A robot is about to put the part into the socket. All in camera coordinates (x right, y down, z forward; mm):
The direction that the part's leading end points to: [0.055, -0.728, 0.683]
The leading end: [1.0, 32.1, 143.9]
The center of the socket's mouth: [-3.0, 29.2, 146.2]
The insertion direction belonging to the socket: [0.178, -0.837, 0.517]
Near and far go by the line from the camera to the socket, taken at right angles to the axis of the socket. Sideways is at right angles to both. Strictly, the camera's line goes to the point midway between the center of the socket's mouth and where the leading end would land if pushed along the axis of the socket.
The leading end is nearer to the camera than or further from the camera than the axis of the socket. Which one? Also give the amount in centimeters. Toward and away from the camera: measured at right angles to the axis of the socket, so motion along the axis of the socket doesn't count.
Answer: nearer, 0.07 cm

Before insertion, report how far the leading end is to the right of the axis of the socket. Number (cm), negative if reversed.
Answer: 0.45

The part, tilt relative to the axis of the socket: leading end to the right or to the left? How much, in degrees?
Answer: left, 6 degrees

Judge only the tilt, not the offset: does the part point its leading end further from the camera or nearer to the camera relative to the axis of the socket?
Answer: further
